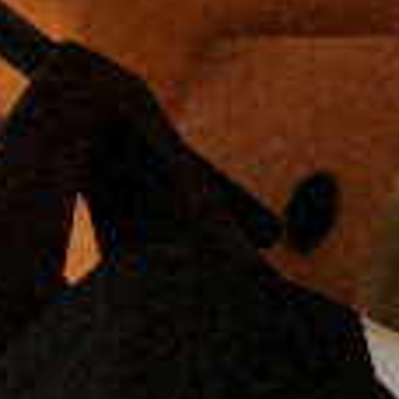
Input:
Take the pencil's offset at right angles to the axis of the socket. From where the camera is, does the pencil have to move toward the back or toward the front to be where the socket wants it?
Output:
back

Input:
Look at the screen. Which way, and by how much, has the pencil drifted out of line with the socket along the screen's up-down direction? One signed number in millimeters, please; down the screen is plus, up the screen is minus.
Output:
+5.8 mm

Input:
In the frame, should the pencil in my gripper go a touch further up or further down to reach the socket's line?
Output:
up

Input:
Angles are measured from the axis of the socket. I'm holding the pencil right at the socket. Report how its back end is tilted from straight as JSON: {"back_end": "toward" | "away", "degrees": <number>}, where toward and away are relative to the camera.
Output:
{"back_end": "away", "degrees": 11}

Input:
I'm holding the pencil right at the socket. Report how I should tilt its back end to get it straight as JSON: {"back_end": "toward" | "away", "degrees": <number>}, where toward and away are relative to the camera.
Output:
{"back_end": "toward", "degrees": 11}

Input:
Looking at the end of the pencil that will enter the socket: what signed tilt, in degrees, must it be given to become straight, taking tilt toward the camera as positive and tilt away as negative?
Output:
-11°

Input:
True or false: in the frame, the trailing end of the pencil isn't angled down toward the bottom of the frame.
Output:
True
